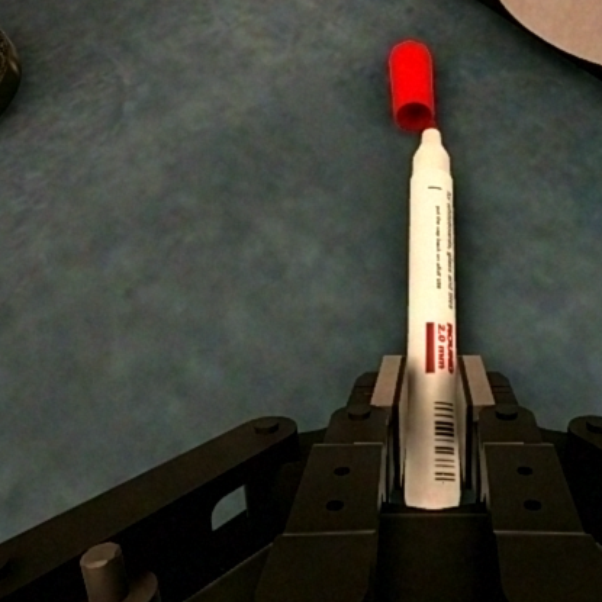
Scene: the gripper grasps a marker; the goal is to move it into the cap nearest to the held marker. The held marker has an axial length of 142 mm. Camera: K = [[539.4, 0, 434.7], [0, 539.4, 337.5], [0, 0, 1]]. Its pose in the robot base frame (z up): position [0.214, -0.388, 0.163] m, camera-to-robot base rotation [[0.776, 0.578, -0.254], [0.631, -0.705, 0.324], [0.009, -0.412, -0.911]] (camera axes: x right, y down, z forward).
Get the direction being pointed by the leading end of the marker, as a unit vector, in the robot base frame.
[-0.63, 0.77, 0.06]

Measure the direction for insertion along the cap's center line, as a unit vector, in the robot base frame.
[-0.68, 0.73, 0.00]

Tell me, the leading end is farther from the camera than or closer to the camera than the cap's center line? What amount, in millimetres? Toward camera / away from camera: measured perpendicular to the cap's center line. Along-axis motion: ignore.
closer, 8 mm

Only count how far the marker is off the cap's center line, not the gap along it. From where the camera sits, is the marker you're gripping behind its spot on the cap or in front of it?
In front

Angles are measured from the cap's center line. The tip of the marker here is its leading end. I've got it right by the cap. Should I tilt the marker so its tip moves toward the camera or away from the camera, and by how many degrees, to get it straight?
Tip away from the camera, 3°

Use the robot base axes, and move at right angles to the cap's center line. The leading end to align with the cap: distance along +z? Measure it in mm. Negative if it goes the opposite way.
-8
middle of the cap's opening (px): (414, 116)
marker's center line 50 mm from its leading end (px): (431, 241)
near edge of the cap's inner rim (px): (413, 102)
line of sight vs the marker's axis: 47 degrees
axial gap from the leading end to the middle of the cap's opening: 11 mm
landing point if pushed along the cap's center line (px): (429, 99)
